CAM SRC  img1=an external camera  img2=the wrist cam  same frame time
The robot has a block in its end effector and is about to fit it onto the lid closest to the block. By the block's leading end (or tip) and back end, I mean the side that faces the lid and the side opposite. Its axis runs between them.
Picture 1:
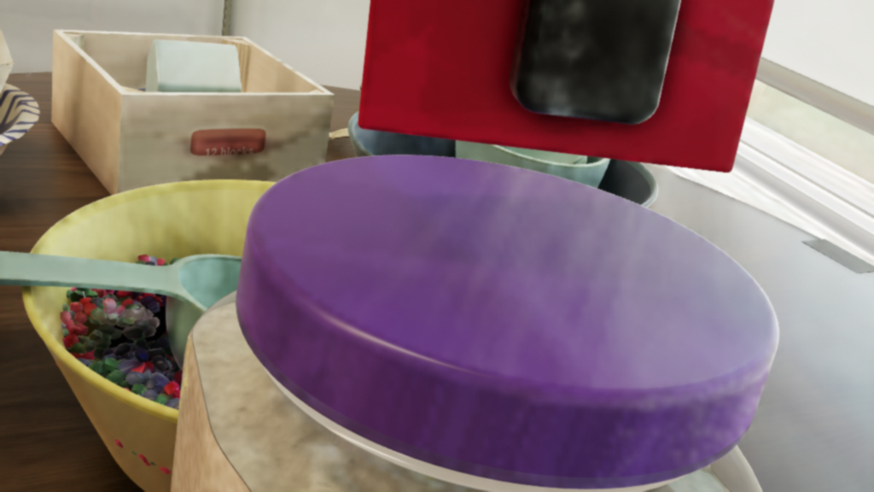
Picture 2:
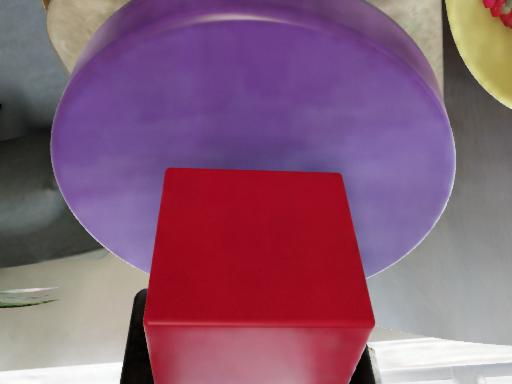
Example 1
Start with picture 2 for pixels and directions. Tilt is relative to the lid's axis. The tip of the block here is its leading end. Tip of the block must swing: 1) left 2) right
2
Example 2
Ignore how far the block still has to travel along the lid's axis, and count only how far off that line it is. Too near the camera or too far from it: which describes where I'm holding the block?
Too near the camera.
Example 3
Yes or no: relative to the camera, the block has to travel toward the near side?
No
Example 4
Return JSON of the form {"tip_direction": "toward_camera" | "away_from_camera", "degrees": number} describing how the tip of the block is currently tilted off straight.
{"tip_direction": "away_from_camera", "degrees": 3}
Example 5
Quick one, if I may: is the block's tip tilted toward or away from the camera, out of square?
Away
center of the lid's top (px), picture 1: (516, 246)
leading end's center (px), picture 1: (535, 130)
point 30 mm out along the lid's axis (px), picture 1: (556, 84)
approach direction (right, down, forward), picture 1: [-0.19, 0.90, 0.40]
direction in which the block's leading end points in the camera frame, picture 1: [-0.13, 0.93, 0.35]
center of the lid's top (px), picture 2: (252, 200)
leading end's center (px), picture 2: (245, 274)
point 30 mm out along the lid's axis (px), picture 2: (245, 315)
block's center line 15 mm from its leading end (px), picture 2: (247, 342)
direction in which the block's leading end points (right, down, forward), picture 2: [-0.03, -0.71, 0.71]
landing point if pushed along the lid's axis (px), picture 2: (250, 195)
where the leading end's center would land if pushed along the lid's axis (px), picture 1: (507, 245)
